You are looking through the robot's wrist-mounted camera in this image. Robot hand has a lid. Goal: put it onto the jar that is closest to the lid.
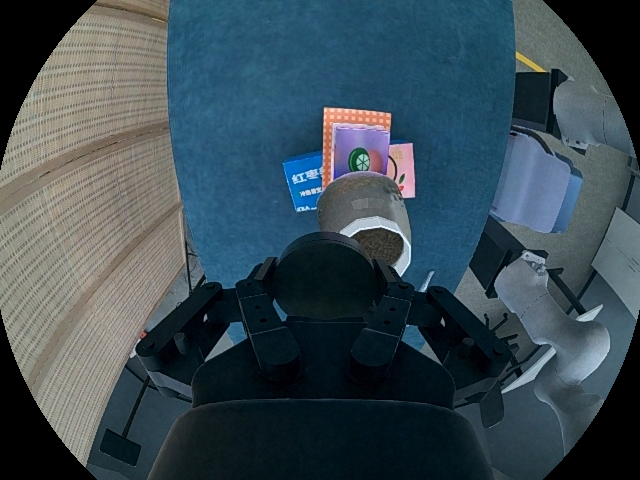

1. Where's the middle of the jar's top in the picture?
(373, 260)
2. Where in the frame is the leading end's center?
(324, 276)
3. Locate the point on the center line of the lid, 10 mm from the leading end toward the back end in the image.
(324, 284)
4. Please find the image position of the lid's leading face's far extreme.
(331, 312)
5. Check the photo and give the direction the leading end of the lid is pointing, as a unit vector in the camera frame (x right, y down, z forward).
[0.03, -0.40, 0.92]
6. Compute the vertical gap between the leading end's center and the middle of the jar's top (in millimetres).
15
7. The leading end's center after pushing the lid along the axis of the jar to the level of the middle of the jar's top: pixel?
(325, 262)
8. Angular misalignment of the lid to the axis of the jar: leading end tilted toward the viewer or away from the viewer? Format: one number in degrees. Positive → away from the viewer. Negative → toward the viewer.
8
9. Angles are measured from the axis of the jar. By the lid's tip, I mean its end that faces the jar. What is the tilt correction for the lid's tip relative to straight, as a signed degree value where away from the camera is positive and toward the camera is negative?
-8°
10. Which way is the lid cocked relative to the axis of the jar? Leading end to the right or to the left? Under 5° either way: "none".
none
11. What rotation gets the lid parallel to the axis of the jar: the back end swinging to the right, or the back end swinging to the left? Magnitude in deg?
2° left
